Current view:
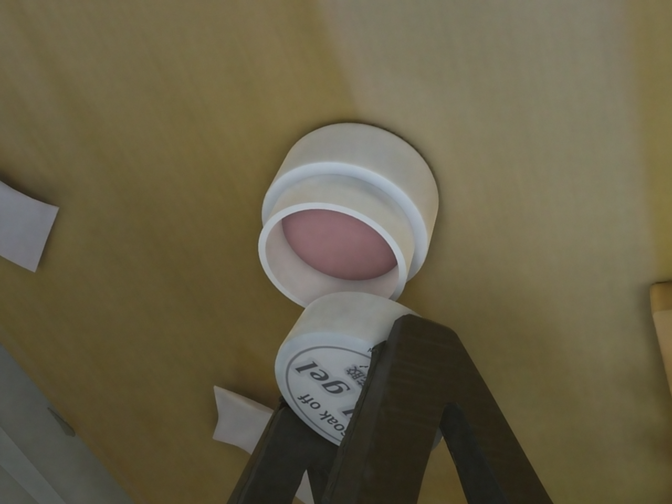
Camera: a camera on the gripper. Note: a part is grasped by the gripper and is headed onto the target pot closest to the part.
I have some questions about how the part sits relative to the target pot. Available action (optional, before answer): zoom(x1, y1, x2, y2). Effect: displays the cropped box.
zoom(180, 110, 570, 500)
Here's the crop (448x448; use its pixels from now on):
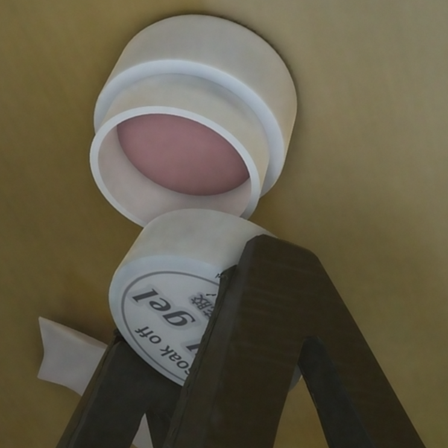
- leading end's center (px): [226, 285]
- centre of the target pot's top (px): [173, 176]
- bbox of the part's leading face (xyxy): [136, 207, 325, 355]
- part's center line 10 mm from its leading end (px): [204, 329]
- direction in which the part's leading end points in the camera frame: [0.40, -0.60, 0.69]
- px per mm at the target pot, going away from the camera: 4.3
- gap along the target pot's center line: 8.3 mm
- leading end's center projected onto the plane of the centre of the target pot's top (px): [237, 249]
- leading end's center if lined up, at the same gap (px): [159, 211]
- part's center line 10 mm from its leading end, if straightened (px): [213, 333]

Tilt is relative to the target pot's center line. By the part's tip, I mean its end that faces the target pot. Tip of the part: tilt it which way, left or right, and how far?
9.1° to the left

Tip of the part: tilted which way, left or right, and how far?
9.1° to the right

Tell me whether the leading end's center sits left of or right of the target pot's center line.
right

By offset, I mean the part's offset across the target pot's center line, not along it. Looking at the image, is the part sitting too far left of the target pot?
No

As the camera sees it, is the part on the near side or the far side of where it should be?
the far side

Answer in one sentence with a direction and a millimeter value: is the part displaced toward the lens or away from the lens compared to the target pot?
It is displaced 11.9 mm away from the lens.
